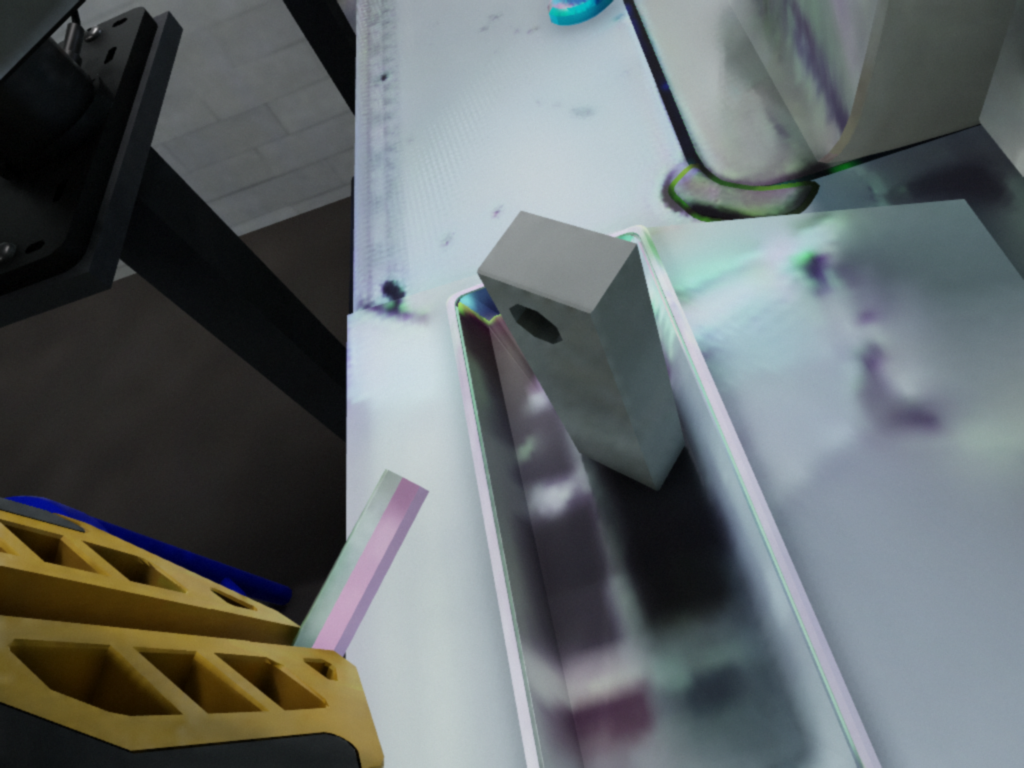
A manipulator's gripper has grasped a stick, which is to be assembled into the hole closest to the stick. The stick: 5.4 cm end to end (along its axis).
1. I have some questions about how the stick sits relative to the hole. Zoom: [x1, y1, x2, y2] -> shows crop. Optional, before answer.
[120, 208, 680, 768]
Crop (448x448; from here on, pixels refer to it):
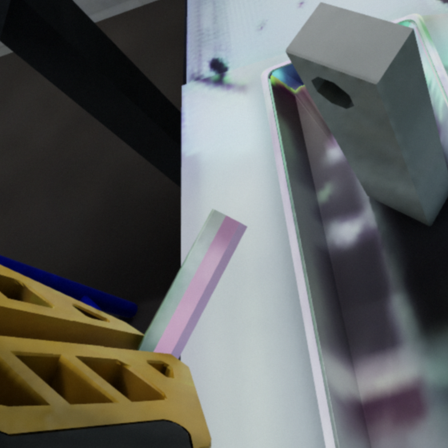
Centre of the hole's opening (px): (332, 93)
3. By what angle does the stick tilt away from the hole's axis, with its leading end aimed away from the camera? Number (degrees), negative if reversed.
-3
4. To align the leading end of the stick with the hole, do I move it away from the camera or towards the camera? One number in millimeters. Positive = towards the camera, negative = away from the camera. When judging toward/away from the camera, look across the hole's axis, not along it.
-0.9
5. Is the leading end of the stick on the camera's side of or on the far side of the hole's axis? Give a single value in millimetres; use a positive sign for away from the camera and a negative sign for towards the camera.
-0.9
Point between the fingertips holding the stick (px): (154, 374)
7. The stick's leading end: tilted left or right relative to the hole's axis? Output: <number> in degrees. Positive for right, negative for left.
-7
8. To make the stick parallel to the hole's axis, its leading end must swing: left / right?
Right
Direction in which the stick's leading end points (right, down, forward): [0.44, -0.87, 0.22]
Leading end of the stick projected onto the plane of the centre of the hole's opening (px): (322, 84)
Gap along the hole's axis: 34.5 mm
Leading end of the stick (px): (229, 217)
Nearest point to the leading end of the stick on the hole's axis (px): (241, 226)
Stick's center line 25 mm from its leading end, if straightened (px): (152, 329)
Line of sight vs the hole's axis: 69°
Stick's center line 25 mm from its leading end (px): (166, 336)
